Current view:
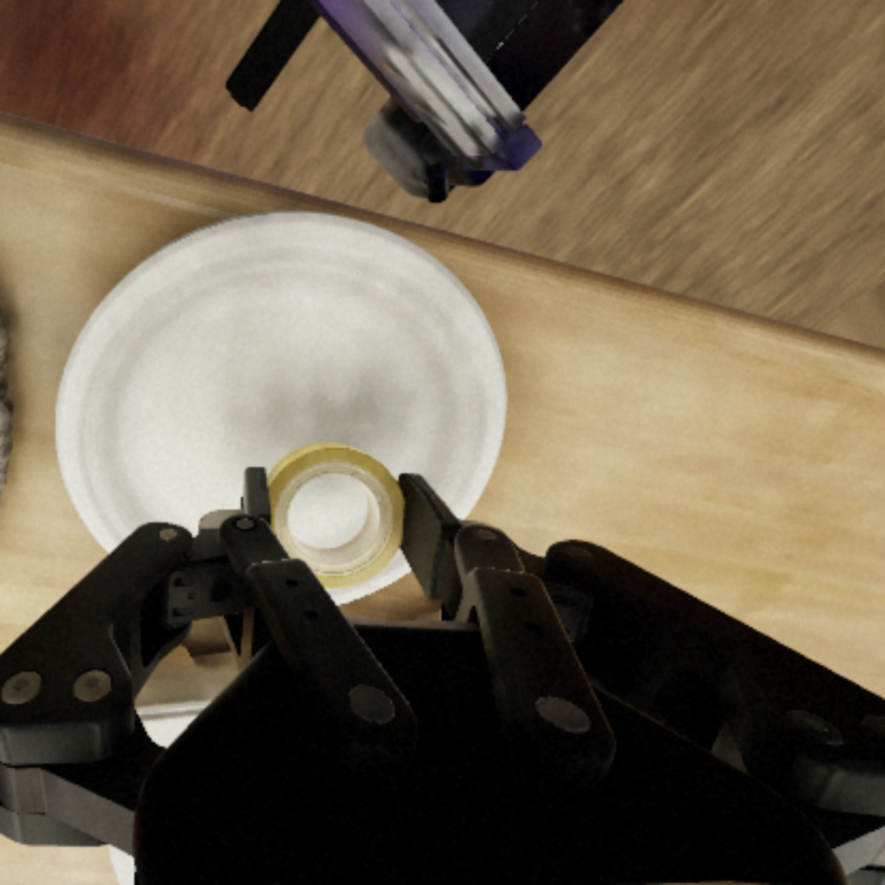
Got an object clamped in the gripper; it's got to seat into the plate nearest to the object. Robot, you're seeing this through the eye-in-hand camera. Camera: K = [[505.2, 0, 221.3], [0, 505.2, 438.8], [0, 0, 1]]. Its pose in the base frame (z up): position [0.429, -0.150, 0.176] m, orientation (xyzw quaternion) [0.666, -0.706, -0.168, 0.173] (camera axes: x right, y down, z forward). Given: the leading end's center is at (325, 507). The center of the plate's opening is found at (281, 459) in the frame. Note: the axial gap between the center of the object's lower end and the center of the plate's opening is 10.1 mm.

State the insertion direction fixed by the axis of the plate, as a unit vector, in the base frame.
[0.00, 0.00, -1.00]

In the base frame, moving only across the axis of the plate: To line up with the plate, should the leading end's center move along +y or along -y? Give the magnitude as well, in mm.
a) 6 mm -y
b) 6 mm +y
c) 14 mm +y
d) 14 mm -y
c

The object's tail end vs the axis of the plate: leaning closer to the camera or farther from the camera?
Closer

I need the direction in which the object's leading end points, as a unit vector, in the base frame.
[-0.36, -0.02, -0.93]

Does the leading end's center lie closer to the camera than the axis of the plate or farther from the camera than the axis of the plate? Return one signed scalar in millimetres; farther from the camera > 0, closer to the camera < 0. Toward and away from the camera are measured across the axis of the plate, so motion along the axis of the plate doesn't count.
17

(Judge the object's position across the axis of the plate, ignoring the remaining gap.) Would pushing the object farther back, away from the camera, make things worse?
Yes
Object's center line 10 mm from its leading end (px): (331, 515)
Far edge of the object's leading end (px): (345, 568)
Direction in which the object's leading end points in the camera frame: [0.02, -0.12, 0.99]
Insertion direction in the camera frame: [-0.02, -0.47, 0.88]
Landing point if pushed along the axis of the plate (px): (319, 491)
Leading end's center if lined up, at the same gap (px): (285, 474)
